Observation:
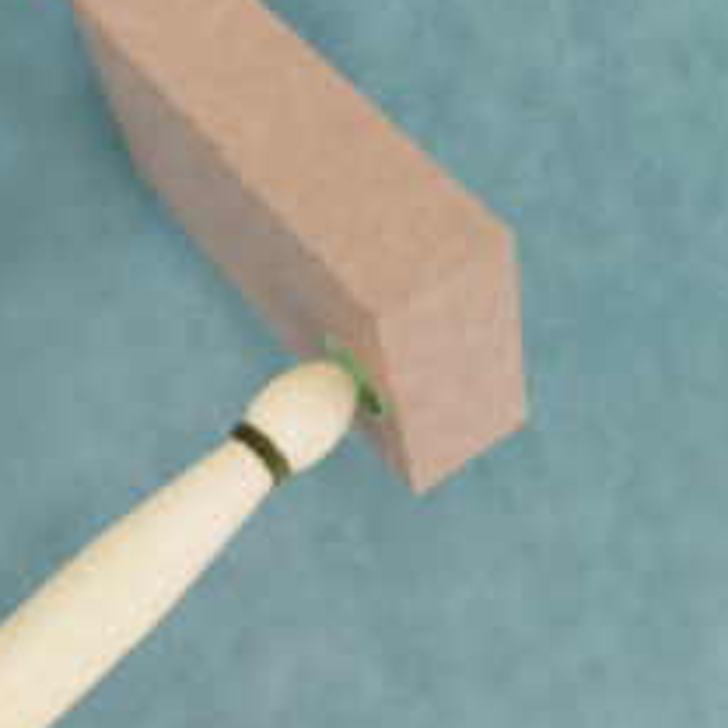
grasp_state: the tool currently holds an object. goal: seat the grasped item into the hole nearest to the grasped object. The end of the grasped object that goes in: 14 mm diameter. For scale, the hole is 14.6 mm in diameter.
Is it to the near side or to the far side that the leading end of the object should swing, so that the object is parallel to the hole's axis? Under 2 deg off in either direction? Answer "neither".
Near side
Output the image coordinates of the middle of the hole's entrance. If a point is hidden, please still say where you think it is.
(354, 379)
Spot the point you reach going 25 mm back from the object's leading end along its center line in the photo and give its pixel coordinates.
(233, 479)
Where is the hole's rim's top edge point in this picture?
(329, 340)
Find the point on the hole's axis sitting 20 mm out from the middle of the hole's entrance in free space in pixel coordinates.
(250, 447)
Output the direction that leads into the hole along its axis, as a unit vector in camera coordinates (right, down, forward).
[0.82, -0.53, 0.20]
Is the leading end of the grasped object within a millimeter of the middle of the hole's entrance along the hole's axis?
Yes
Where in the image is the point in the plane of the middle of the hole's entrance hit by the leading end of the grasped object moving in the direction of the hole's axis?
(348, 371)
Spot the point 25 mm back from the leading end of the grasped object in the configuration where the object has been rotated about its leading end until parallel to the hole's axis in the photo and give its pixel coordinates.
(214, 459)
